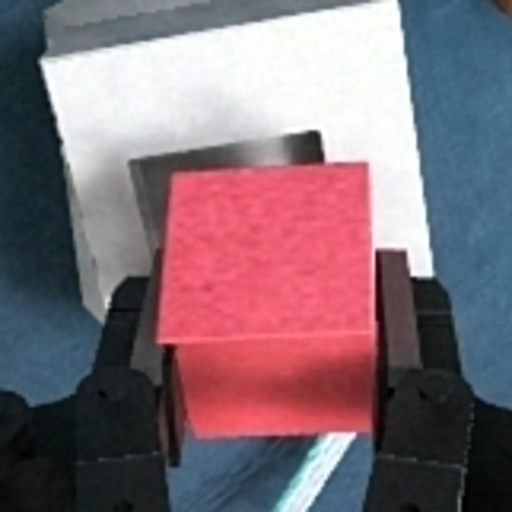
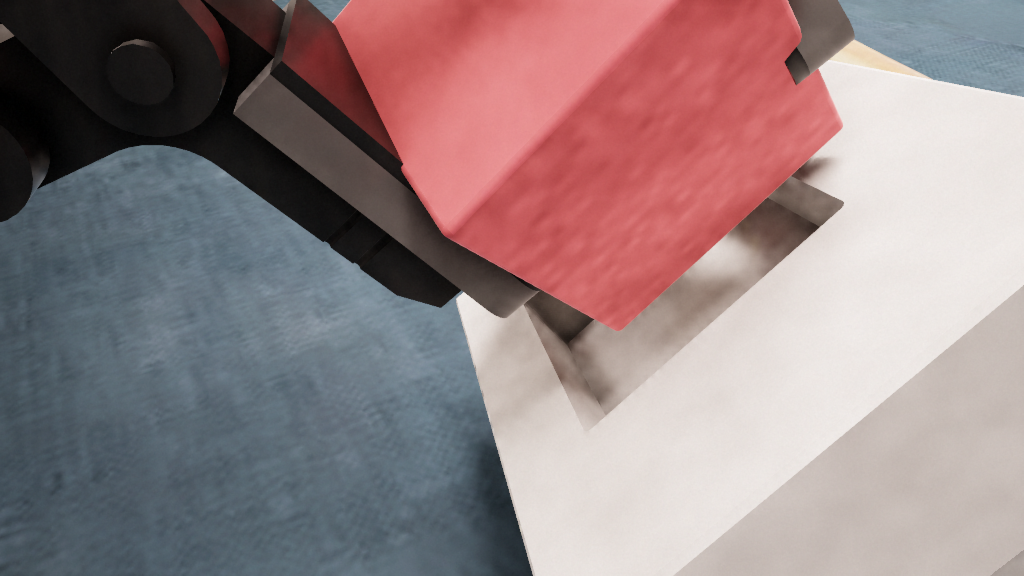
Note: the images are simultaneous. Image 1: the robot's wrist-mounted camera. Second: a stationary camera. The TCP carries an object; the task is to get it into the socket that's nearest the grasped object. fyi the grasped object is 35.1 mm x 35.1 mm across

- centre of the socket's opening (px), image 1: [241, 234]
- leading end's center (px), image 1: [280, 224]
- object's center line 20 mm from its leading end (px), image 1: [278, 315]
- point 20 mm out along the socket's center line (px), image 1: [235, 277]
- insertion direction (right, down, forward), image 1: [0.03, -0.43, 0.90]
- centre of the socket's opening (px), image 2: [653, 262]
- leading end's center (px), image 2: [643, 150]
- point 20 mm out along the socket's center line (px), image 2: [555, 156]
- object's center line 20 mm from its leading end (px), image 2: [569, 72]
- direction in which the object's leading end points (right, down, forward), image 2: [0.55, 0.29, 0.79]
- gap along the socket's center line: 10 mm
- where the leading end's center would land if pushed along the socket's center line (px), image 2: [689, 204]
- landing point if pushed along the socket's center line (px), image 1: [281, 203]

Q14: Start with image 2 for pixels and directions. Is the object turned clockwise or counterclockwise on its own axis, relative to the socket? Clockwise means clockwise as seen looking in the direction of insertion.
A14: clockwise

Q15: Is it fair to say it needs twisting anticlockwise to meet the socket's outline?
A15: Yes

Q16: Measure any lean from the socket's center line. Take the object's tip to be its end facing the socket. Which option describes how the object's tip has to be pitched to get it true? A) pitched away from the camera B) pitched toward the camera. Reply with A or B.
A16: B

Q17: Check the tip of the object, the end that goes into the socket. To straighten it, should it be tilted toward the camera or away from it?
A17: Toward the camera

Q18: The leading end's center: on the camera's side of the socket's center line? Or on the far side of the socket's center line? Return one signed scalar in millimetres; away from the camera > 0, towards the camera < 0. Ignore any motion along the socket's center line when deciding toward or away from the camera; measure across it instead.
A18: 6

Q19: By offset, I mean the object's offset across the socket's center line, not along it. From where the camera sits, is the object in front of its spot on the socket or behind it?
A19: behind

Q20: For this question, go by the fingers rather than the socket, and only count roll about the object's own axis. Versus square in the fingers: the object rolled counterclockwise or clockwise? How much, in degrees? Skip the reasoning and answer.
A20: 6 deg counterclockwise
